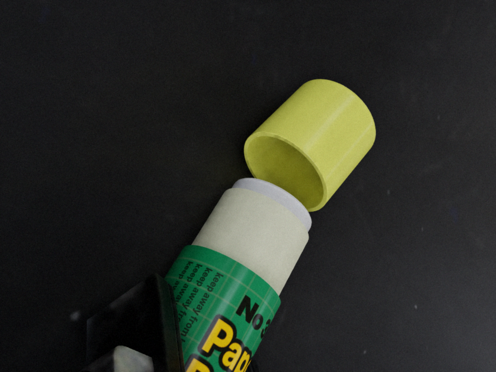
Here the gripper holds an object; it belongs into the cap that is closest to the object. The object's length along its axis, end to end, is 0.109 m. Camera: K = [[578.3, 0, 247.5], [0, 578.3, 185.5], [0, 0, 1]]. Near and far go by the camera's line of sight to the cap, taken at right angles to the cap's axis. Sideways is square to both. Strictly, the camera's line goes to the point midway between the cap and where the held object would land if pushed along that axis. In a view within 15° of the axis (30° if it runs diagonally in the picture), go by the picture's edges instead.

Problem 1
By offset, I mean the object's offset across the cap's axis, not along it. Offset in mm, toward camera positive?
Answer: 3.1 mm

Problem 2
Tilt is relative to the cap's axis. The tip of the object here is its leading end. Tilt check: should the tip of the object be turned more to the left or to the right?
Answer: right

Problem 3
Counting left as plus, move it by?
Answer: 3.6 mm

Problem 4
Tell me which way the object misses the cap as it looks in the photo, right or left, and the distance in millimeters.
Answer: Right, 3.6 millimeters

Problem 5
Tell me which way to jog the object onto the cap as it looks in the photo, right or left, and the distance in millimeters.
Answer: Left, 3.6 millimeters

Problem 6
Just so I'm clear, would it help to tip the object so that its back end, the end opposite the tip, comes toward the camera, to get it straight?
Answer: Yes

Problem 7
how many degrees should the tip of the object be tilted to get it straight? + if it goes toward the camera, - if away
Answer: -5°
